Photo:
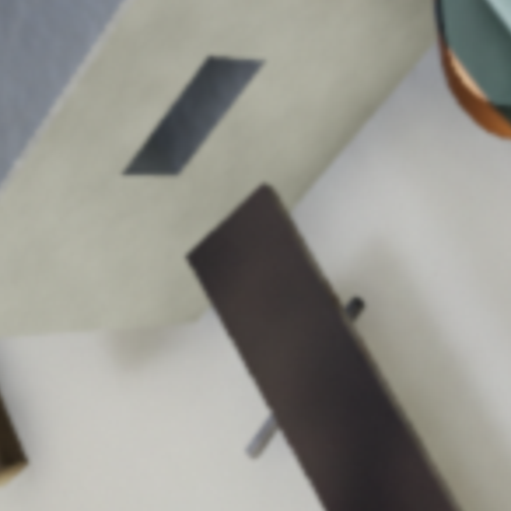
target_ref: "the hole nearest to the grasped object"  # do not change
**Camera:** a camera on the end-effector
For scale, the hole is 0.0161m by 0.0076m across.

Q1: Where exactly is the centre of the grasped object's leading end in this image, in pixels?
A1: (227, 219)
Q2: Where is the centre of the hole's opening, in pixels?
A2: (192, 118)
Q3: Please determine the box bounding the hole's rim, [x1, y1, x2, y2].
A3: [120, 55, 266, 175]
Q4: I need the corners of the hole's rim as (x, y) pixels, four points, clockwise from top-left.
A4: (208, 55), (266, 61), (178, 175), (120, 174)
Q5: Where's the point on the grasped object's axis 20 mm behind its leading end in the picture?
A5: (327, 392)
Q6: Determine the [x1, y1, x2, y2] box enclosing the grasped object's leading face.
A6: [182, 182, 274, 255]
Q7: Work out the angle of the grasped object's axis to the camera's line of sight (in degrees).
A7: 62.5°
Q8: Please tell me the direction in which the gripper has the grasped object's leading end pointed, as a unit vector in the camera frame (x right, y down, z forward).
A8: [-0.48, -0.85, 0.23]
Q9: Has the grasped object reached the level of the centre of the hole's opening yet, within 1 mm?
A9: No
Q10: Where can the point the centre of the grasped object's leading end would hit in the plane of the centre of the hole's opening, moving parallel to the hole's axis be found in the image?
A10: (175, 132)
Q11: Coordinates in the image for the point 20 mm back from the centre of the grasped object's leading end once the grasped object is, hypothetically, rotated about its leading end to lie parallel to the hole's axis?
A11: (330, 392)
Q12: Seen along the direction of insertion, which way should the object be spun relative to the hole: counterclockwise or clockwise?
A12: It should be spun counterclockwise.
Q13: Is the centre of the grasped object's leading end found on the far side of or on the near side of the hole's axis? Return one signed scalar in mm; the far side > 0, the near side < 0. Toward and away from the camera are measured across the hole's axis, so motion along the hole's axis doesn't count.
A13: 0.5
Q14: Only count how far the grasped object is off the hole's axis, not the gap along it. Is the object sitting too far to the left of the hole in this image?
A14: Yes
